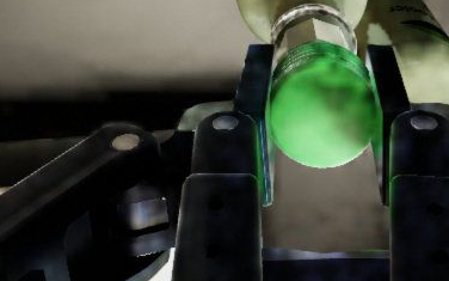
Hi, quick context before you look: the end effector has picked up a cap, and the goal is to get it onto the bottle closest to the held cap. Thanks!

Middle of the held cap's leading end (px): [321, 90]
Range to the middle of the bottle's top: 17.1 cm
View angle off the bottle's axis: 27°
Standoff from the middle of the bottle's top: 7.1 mm
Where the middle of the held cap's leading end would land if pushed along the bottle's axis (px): [318, 77]
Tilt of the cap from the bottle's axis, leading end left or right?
Right
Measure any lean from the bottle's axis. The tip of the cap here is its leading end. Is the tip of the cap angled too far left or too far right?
Too far right
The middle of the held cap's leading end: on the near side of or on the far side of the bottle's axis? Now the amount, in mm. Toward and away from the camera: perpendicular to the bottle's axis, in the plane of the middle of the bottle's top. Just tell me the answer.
0.6 mm to the far side
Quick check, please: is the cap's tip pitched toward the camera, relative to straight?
No
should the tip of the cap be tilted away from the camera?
no
